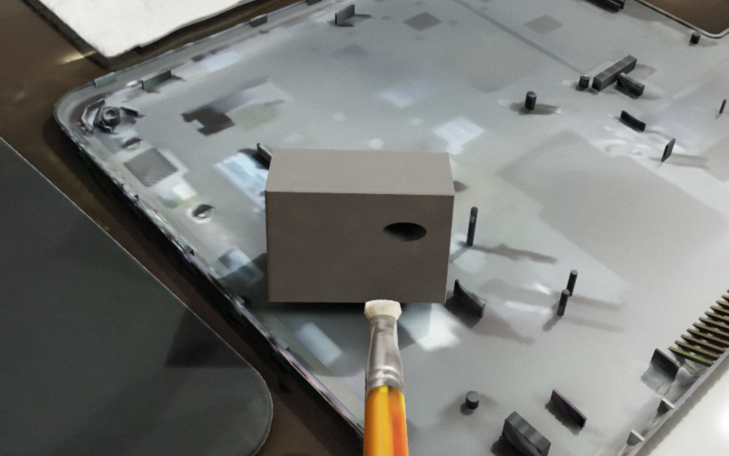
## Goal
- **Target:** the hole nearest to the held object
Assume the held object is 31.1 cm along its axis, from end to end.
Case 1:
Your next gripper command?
Tilt the held object's tail end 8 degrees further from the camera, pivoting on its leading end. Shift the held object 0.0068 m to the right and 0.0048 m nearer to the camera. Then push it straight in.
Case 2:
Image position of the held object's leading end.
(382, 300)
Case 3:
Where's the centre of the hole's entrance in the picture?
(404, 232)
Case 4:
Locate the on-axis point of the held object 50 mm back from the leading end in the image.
(385, 418)
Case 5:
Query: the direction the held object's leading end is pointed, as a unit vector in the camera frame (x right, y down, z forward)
[-0.08, -0.34, 0.94]
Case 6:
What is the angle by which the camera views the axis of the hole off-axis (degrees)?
34 degrees
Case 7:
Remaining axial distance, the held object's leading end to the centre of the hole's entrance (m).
0.0255 m
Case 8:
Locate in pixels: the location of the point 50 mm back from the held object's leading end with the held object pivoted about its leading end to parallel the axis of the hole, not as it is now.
(385, 445)
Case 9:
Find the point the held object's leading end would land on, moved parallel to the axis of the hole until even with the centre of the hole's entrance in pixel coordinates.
(381, 246)
